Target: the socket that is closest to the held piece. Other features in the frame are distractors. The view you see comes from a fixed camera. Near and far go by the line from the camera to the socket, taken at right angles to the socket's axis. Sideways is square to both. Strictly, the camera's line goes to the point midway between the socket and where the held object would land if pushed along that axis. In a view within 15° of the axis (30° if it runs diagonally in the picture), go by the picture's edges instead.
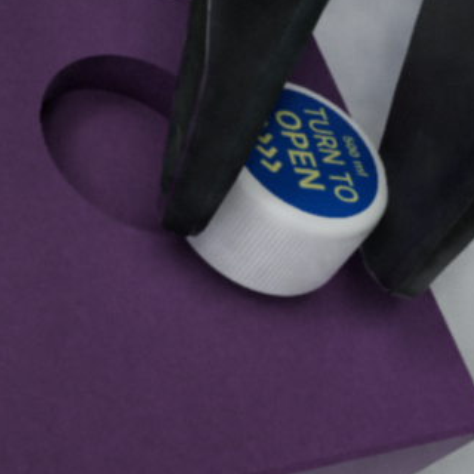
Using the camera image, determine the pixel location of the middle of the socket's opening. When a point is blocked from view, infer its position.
(144, 139)
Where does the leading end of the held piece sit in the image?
(257, 213)
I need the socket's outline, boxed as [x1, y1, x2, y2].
[40, 55, 238, 234]
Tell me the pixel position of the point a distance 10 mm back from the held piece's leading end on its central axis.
(286, 173)
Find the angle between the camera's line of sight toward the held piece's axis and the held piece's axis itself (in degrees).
47.4
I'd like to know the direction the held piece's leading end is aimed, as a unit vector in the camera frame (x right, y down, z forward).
[-0.44, 0.67, 0.61]
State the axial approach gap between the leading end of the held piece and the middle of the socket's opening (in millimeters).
3
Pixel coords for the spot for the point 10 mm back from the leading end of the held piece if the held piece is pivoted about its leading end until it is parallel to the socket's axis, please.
(291, 178)
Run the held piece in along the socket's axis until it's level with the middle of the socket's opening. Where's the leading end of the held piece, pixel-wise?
(248, 221)
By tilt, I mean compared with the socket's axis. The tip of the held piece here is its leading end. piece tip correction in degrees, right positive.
-5.1
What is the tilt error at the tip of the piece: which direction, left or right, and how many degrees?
Right, 5.1°
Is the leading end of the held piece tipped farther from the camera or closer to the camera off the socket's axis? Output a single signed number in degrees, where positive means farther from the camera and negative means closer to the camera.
-1.1
